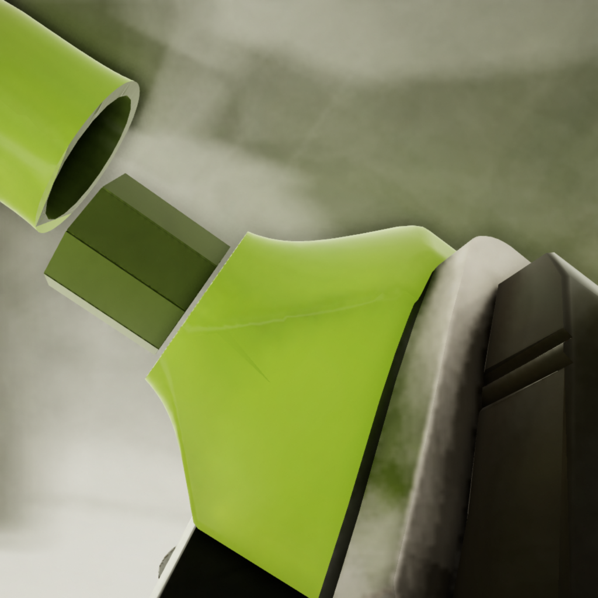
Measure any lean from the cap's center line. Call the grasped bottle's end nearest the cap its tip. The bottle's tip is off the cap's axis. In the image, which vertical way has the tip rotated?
Up

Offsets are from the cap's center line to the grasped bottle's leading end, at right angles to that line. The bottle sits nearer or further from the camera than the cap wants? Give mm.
Nearer, 2.5 mm.

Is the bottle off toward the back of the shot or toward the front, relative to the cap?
Toward the front

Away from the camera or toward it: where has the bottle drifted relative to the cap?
Toward it

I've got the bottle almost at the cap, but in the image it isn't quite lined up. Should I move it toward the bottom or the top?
top

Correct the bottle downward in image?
No

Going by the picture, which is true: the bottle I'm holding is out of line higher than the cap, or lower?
lower
